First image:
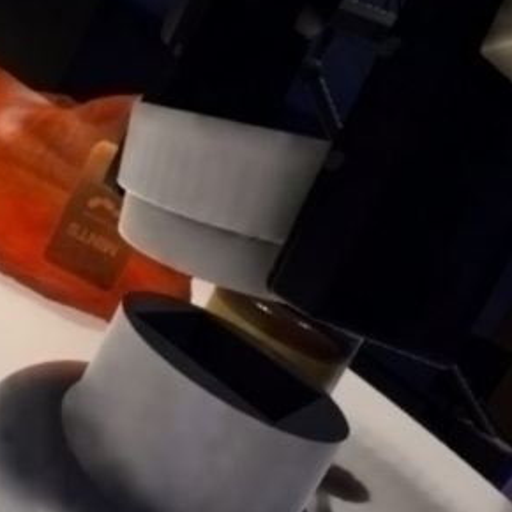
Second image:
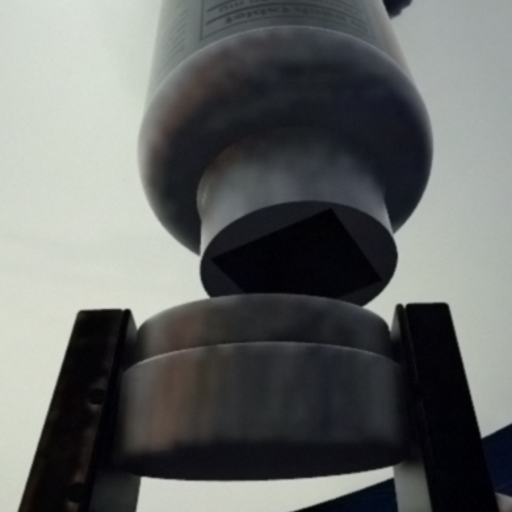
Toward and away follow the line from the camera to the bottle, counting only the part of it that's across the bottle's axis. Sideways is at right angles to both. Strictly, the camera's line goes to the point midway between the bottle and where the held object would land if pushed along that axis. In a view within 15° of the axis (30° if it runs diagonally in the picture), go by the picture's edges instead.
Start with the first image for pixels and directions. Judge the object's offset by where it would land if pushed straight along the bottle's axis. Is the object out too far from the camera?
Yes

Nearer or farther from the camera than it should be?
farther

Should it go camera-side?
Yes.

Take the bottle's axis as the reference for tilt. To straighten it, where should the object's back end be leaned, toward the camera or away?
It should be leaned away from the camera.

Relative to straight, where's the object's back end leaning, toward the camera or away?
It's leaning toward the camera.

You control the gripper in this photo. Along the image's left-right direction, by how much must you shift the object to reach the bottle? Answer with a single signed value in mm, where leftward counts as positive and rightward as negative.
-4.4 mm

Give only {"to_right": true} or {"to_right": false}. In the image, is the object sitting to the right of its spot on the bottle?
{"to_right": false}

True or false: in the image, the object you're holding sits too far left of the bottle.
True

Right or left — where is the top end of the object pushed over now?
It is pushed over to the left.

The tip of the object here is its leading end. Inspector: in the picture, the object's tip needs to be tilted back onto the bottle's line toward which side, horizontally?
Left
